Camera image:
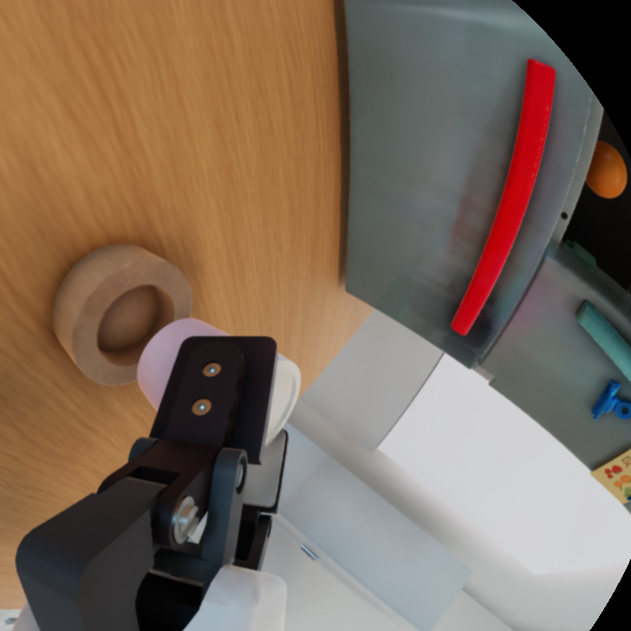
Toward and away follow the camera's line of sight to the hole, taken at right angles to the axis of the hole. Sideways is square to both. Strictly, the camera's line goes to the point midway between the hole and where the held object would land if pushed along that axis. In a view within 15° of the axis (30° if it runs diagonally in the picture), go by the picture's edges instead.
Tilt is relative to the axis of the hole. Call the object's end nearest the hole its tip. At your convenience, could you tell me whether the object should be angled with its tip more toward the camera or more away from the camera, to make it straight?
Toward
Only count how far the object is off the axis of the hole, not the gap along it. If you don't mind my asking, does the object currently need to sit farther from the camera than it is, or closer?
closer
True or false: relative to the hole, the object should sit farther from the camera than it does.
False
